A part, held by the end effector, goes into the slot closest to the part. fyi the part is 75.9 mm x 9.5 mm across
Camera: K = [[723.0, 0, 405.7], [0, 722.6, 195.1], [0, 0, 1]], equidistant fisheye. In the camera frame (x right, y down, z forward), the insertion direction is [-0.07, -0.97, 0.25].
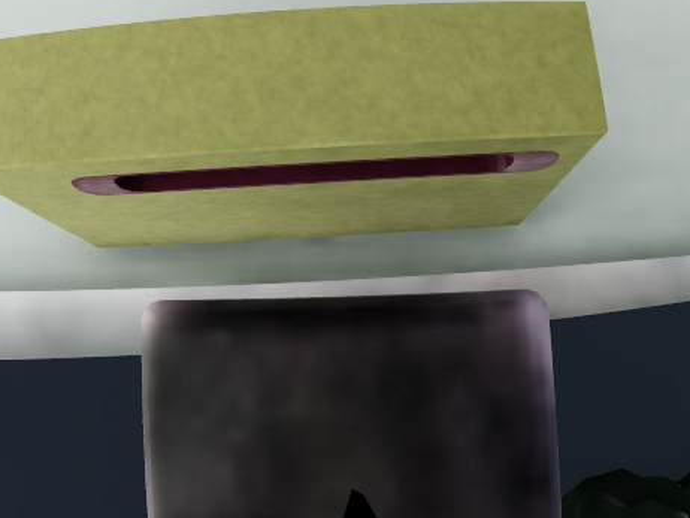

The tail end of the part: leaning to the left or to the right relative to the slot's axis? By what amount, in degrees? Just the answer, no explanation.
1° left
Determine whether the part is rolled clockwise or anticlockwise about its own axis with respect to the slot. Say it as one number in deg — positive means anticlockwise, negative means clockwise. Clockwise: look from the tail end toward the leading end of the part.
-2
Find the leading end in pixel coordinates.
[343, 296]
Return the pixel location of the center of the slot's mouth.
[311, 173]
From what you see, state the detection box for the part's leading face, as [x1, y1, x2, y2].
[142, 284, 543, 302]
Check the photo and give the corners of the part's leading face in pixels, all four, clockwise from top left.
[142, 298], [543, 284], [533, 290], [153, 302]
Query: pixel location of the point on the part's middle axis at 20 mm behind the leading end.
[347, 405]
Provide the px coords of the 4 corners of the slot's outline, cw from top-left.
[107, 177], [518, 153], [507, 171], [125, 192]
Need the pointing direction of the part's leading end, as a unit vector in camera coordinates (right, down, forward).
[-0.05, -0.97, 0.25]
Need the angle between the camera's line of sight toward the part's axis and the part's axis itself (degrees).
83
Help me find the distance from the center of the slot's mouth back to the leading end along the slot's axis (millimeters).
23.8
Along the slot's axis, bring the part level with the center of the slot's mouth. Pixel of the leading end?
[336, 172]
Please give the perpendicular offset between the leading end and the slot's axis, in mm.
4.9
